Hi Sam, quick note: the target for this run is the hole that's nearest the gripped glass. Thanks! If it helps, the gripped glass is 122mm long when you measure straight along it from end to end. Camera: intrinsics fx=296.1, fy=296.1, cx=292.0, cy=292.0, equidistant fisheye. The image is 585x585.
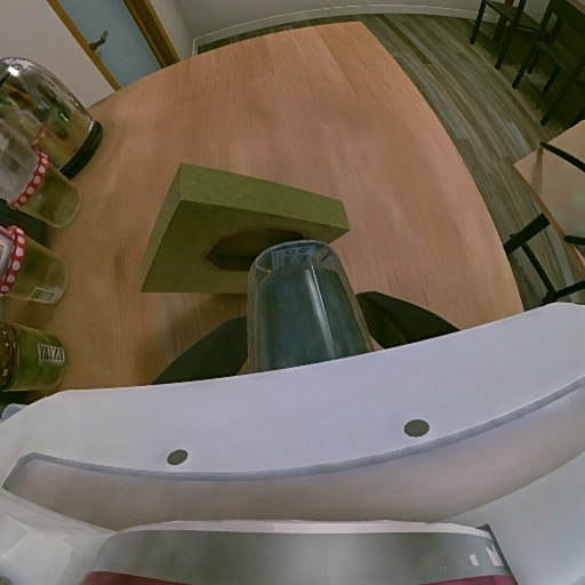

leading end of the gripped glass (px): (292, 256)
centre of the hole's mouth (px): (257, 252)
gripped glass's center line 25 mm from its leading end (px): (300, 295)
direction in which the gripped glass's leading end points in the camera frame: [-0.19, -0.95, 0.25]
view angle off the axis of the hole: 66.5°
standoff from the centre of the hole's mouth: 0.26 cm
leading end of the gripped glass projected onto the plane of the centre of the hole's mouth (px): (291, 252)
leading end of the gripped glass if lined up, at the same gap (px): (257, 256)

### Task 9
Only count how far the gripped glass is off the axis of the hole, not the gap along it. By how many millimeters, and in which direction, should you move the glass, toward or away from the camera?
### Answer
9.5 mm toward the camera

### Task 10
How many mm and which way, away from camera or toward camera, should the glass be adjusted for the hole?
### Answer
9.5 mm toward the camera.

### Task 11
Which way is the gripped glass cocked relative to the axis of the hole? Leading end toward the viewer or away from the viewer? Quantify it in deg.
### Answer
toward, 0.5°

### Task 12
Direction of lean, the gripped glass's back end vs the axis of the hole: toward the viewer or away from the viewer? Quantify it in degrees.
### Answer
away, 0.5°
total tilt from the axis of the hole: 0.6°
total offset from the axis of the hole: 2.20 cm
